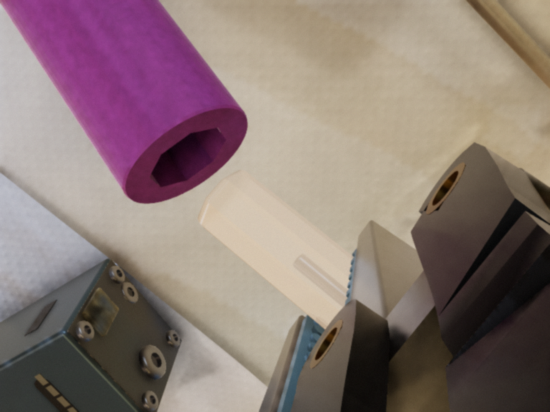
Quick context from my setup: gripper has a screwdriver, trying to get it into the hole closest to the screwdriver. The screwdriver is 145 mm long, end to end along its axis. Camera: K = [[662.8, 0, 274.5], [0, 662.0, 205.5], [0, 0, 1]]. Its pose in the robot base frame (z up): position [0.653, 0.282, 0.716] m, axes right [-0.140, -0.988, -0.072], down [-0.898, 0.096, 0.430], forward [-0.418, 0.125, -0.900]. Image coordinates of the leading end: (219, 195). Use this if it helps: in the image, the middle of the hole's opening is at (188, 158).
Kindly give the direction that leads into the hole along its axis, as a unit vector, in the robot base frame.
[0.64, 0.52, -0.56]
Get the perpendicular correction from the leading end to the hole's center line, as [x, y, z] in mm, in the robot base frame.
[6.7, 0.4, 8.0]
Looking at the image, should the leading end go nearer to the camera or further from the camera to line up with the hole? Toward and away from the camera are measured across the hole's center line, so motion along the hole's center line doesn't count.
Nearer
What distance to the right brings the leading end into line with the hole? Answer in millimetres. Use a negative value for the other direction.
-1
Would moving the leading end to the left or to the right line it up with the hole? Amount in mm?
Left, 1 mm
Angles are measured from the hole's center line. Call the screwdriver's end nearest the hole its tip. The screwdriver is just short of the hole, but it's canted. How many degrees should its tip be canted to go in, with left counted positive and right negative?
-14°
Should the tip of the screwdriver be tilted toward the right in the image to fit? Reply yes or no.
yes
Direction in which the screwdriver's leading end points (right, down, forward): [-0.75, -0.60, 0.25]
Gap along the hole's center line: 7 mm
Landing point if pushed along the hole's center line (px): (203, 173)
